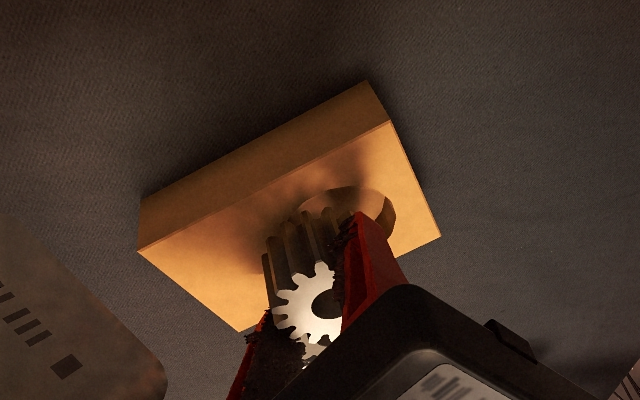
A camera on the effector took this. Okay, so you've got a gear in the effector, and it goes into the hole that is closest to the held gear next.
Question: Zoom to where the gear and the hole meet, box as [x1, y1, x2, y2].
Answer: [130, 80, 440, 390]
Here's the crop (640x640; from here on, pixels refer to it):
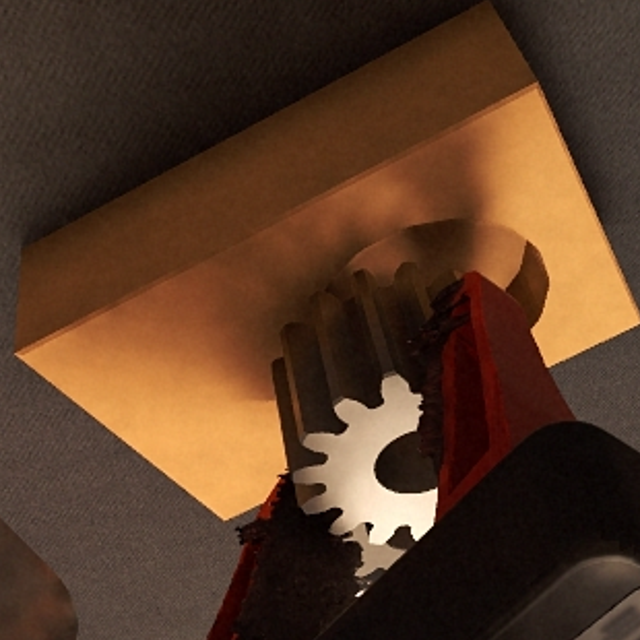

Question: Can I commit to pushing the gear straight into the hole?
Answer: No. Tilt the gear's tail end 4.9° away from the camera, pivoting on its leading end. Shift the gear 10.2 mm right and 2.3 mm toward the camera. Then guide it straight in.

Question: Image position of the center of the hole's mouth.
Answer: [434, 311]

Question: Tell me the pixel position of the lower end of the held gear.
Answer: [388, 353]

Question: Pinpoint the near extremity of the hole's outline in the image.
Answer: [409, 226]

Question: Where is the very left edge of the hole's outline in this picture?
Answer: [319, 348]

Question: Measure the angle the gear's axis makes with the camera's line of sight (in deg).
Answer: 44.7

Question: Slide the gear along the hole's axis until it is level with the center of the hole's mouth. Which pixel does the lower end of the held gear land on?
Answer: [383, 336]
